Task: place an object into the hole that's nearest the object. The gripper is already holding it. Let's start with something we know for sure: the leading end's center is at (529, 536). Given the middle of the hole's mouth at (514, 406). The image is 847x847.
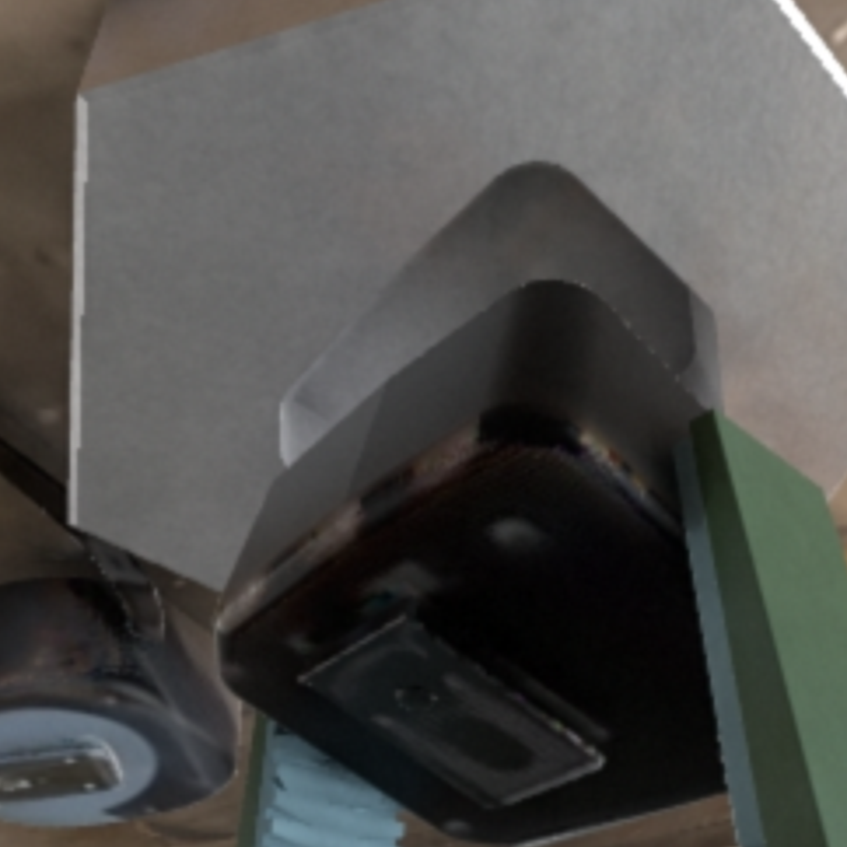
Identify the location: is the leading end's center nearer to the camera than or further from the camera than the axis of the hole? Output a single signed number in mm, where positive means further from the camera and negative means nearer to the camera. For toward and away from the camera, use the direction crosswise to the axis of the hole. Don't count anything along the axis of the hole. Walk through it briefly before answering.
Leading end at (529, 536), hole at (514, 406)
Gap along the axis ≈ 34.9 mm
Pushed straight in, it lands at (498, 386)
Its miss has a component of 23.4 px nearer to the camera
Scale that way ≈ 4.18 px/mm
Offset = 23.4 / 4.18 = 5.6 mm
So: -5.6
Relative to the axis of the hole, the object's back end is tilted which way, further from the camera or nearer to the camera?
nearer
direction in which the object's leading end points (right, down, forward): [0.16, -0.67, 0.73]
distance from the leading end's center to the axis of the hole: 5.9 mm
